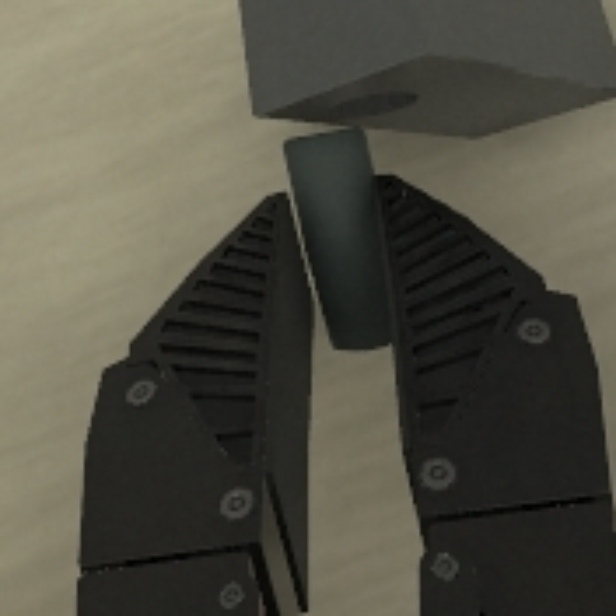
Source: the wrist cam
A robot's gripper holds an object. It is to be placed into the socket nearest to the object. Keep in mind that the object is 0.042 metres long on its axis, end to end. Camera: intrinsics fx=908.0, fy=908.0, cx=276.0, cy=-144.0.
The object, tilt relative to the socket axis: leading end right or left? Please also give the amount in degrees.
0.9° left

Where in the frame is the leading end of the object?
[322, 132]

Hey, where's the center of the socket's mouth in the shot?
[372, 105]

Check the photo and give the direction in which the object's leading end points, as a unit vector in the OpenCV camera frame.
[-0.17, -0.94, 0.30]

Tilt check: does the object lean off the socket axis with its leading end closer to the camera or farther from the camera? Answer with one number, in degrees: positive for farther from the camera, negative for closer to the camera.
-11.2

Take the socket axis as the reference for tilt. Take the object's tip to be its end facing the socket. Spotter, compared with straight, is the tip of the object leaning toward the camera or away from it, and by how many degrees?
Toward the camera, 11.2°

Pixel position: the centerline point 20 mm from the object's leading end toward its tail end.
[340, 231]

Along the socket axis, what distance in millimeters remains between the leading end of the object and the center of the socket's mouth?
3.2 mm

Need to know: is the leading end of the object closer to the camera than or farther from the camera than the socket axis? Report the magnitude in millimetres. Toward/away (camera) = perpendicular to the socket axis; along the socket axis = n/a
Can't tell exactly from this view: probably between 7.0 mm closer and 7.0 mm farther. I'd look again from closer, or from another side.

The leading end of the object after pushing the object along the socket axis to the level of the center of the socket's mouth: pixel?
[320, 117]

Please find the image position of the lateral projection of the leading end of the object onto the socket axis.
[375, 120]
